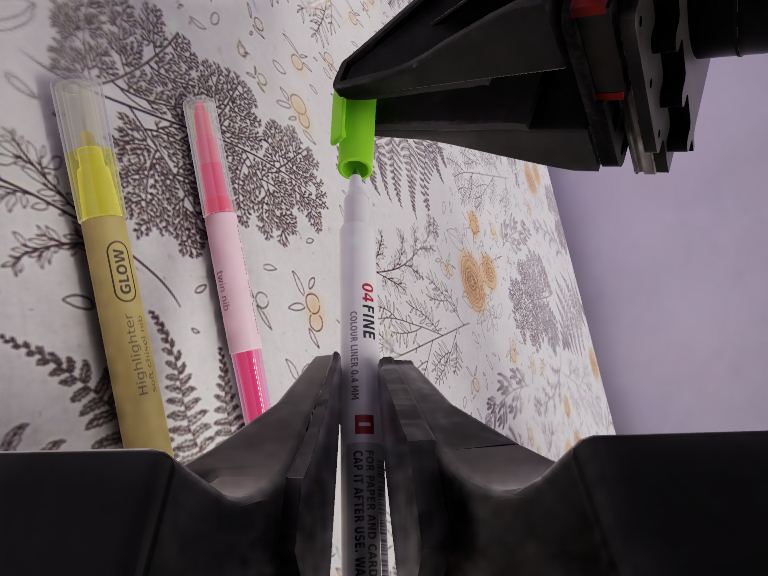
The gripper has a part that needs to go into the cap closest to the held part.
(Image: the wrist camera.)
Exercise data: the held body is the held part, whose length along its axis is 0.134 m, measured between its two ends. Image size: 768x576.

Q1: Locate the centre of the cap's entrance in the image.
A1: (355, 169)
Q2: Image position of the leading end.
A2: (355, 168)
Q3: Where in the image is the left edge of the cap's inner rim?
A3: (341, 168)
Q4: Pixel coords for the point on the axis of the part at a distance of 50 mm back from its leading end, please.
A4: (358, 313)
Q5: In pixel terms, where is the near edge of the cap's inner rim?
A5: (355, 160)
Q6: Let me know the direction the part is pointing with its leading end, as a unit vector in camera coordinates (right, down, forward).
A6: [-0.04, -0.87, 0.49]
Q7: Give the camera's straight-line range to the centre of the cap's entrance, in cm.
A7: 19.4 cm
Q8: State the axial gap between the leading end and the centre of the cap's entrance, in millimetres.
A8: 3 mm
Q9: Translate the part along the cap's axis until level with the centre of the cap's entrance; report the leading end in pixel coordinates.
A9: (355, 160)
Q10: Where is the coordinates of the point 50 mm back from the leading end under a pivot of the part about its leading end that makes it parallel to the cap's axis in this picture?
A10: (346, 313)
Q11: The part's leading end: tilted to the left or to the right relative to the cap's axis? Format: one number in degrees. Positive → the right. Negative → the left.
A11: -4
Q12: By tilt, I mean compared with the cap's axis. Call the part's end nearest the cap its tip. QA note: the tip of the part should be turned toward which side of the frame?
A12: Right
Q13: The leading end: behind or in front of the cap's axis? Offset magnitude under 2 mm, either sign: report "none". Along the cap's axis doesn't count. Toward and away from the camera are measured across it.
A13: In front
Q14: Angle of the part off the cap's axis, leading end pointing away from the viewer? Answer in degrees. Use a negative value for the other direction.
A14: 1
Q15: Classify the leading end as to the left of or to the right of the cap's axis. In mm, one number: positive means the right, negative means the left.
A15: 0
